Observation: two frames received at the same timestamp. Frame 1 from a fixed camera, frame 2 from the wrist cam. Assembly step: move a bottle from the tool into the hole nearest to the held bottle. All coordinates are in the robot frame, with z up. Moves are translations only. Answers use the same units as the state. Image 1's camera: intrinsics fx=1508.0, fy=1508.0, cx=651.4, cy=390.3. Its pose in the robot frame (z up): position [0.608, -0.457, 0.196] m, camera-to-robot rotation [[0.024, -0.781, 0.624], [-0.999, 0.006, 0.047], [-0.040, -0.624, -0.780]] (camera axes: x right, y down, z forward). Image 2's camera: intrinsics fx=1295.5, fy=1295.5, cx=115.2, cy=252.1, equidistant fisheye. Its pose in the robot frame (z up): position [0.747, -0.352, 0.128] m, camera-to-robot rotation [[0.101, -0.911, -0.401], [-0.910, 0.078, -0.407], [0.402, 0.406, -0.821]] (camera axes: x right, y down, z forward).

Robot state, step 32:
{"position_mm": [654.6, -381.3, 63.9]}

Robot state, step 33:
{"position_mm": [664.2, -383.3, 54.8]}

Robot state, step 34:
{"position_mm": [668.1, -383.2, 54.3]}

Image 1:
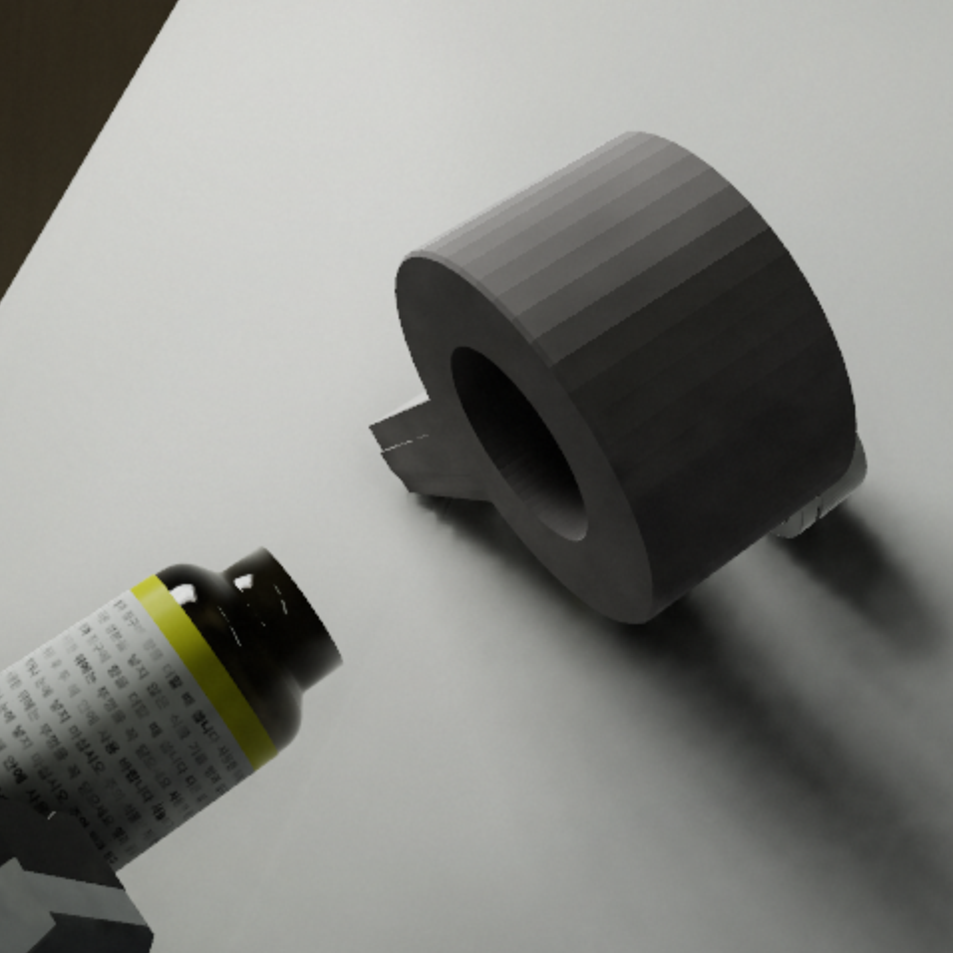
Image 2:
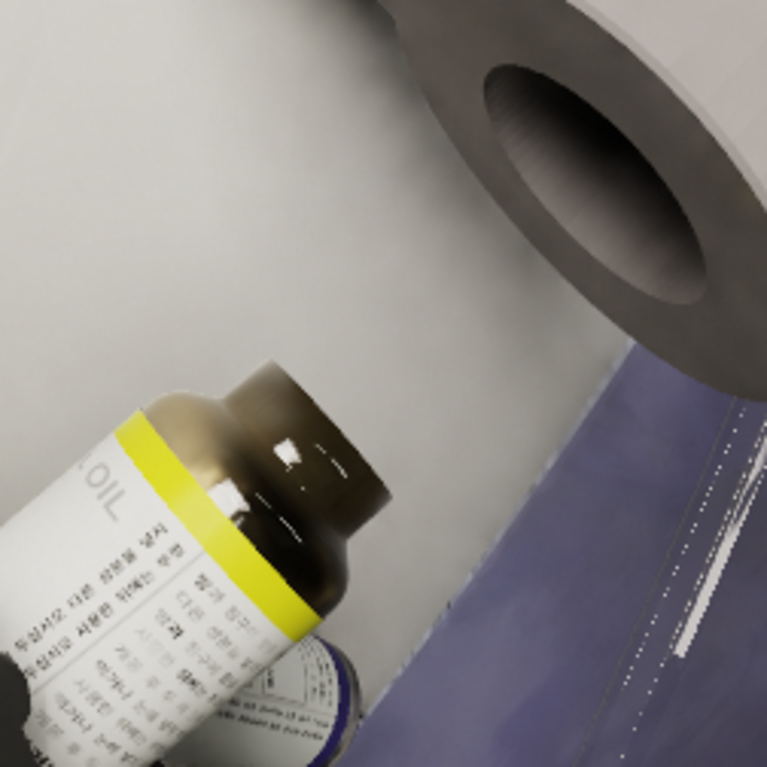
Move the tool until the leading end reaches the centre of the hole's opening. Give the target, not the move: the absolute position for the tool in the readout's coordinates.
[689.2, -405.7, 55.6]
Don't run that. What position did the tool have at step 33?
[664.2, -383.3, 54.8]
